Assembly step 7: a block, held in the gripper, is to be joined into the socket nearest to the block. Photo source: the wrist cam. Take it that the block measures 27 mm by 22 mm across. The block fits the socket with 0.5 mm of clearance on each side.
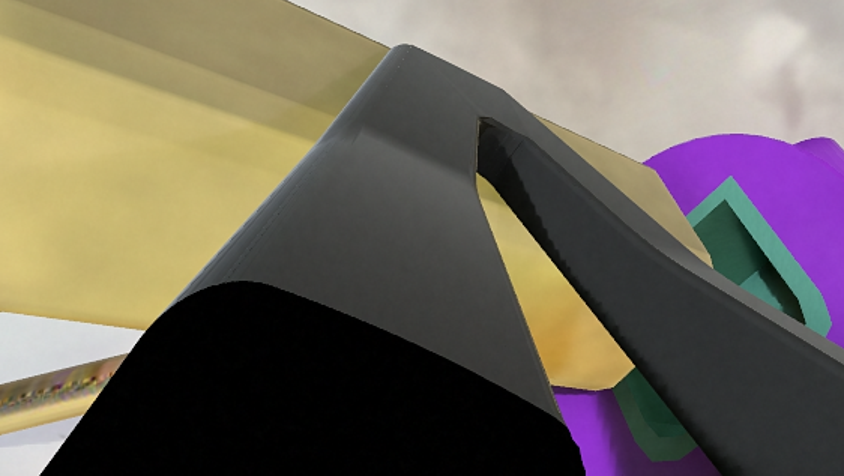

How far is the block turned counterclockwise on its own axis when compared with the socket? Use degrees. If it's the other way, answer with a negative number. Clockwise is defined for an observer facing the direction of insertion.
+0.6
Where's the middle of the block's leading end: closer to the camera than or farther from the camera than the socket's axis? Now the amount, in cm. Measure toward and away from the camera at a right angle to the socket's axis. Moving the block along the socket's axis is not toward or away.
0.9 cm farther
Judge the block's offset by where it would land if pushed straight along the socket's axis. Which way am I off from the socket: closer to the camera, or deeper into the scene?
Deeper into the scene.
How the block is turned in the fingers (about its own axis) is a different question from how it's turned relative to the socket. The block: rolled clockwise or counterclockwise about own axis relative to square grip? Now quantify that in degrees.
0.7 degrees clockwise
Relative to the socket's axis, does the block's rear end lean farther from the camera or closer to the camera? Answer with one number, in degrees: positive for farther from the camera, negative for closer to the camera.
+5.2
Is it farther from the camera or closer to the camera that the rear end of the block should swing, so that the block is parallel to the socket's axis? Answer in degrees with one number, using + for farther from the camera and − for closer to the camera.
-5.2
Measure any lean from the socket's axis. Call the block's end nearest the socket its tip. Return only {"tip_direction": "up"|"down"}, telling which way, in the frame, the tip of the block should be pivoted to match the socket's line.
{"tip_direction": "down"}
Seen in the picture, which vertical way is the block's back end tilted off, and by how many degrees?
Down, 1.9°
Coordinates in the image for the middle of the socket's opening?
[693, 321]
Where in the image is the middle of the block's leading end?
[630, 284]
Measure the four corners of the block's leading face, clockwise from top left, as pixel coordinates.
[659, 171], [730, 282], [600, 404], [553, 286]
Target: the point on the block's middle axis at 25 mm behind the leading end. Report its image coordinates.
[494, 245]
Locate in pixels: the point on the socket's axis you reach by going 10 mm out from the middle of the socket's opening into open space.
[652, 308]
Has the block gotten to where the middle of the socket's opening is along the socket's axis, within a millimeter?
no
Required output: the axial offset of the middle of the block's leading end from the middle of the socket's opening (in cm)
0.4
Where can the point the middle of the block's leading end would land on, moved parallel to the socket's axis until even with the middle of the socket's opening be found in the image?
[647, 290]
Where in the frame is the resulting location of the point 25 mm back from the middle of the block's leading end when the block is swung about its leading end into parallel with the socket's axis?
[507, 242]
